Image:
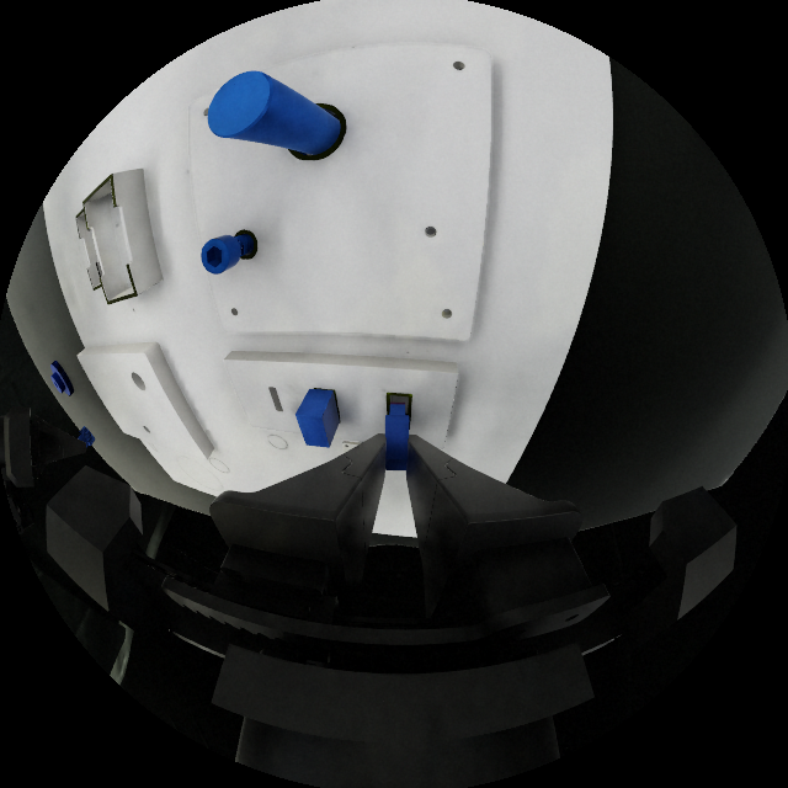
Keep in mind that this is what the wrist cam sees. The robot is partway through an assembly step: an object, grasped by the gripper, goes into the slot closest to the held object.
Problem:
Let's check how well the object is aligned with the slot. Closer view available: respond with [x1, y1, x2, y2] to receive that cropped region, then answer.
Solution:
[320, 360, 450, 490]
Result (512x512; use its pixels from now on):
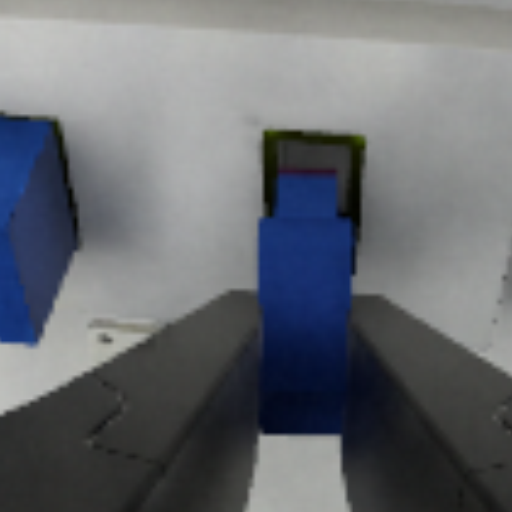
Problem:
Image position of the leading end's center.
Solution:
(306, 220)
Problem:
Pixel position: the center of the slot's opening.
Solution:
(311, 207)
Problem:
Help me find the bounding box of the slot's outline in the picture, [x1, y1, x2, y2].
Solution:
[275, 139, 351, 269]
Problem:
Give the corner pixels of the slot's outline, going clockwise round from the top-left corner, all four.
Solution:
(275, 139), (351, 145), (344, 269), (276, 263)
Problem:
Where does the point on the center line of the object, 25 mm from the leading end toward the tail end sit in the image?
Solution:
(301, 402)
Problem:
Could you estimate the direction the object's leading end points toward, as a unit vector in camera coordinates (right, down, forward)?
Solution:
[0.03, -0.71, 0.70]
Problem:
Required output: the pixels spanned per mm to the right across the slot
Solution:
8.4
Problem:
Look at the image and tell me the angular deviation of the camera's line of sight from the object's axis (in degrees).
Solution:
50°
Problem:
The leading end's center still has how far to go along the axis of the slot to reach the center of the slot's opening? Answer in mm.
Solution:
2 mm
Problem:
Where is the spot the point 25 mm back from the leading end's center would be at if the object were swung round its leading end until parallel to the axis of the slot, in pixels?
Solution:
(279, 388)
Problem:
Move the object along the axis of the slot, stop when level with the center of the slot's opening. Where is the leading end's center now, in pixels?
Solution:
(308, 206)
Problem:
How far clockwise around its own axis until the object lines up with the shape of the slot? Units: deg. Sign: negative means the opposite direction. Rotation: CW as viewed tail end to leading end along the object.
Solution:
-1
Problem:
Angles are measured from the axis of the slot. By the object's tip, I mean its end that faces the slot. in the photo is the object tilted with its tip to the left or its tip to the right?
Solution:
left
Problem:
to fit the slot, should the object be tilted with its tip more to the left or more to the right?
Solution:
right
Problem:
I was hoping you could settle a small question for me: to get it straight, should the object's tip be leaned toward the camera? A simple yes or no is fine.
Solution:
No
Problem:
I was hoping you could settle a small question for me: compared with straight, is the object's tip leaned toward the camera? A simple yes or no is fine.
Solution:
Yes
